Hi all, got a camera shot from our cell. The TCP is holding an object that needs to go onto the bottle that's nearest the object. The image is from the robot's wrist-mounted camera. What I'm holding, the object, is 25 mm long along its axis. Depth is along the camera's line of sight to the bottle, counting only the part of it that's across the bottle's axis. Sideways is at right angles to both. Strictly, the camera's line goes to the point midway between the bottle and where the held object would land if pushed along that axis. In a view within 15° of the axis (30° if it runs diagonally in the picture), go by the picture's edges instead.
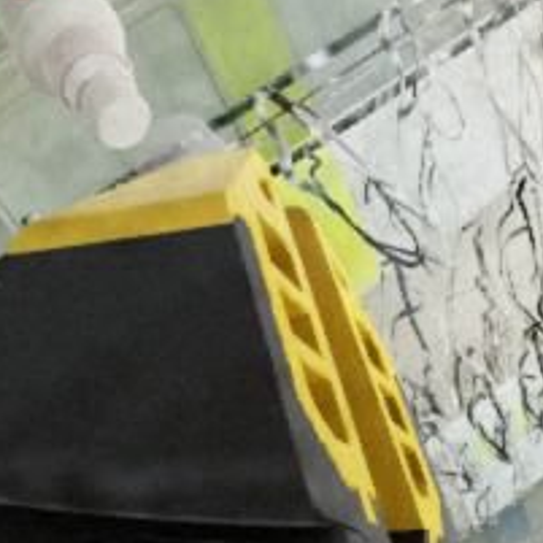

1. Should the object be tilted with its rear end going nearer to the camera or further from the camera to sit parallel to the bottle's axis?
nearer
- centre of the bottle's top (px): (123, 124)
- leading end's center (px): (172, 152)
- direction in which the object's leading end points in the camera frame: [-0.50, -0.48, 0.72]
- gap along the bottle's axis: 18.1 mm
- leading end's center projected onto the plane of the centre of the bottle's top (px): (141, 111)
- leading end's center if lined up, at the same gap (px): (152, 167)
